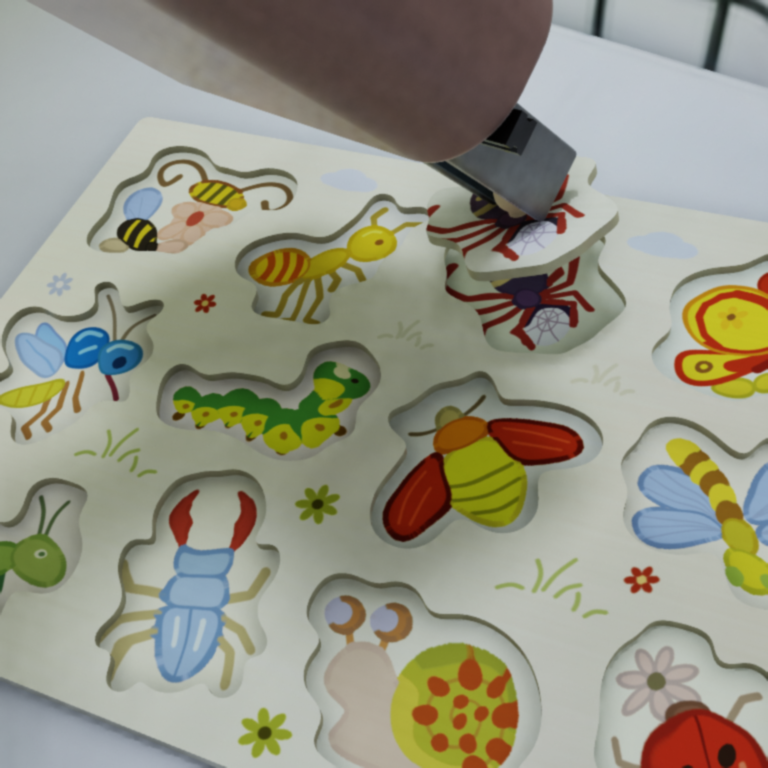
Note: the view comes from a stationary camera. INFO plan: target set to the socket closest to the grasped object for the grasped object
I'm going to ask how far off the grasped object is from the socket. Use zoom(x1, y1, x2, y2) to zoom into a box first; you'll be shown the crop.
zoom(320, 10, 720, 410)
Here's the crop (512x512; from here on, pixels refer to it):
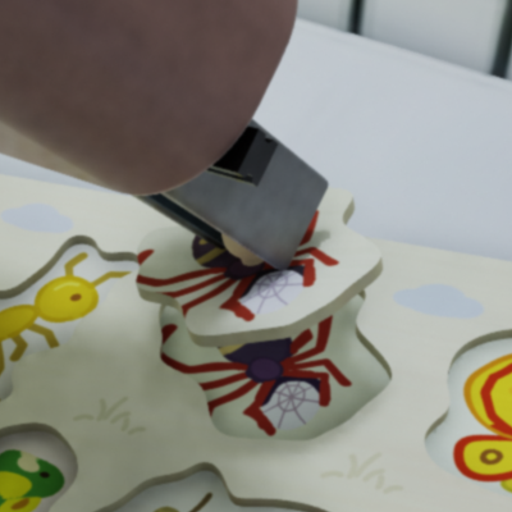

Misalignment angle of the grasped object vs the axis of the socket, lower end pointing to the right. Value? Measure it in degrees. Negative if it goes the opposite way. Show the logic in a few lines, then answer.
Lower end at (252, 265)
10 mm back along its center line: (243, 230)
If it were straight, that would be at (251, 234)
The difference has a component of 8.4 px to the left
At about 4.23 px/mm, that's 8.4 / 4.23 = 2.0 mm
Its top leans asin(2.0 / 10) = 12° that way, so its lower end points to the right
Answer: 12

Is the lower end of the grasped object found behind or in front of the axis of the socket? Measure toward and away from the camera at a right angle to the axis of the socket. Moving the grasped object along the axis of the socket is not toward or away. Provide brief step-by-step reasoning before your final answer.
Lower end at (252, 265), socket at (270, 344)
Gap along the axis ≈ 29.6 mm
Pushed straight in, it lands at (252, 348)
Its miss has a component of 3.4 px toward the viewer
Scale that way ≈ 2.8 px/mm
Offset = 3.4 / 2.8 = 1.2 mm
Answer: in front

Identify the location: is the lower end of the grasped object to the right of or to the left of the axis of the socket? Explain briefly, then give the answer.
Lower end at (252, 265), socket at (270, 344)
Gap along the axis ≈ 29.6 mm
Pushed straight in, it lands at (252, 348)
Its miss has a component of 17.8 px to the left
Scale that way ≈ 3.83 px/mm
Offset = 17.8 / 3.83 = 4.6 mm
Answer: left

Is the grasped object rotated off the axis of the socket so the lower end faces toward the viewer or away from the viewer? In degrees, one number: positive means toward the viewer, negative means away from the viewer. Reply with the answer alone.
11

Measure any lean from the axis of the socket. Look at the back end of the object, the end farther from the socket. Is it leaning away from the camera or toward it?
Away
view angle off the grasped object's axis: 58°
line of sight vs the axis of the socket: 43°
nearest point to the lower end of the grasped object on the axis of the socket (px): (271, 261)
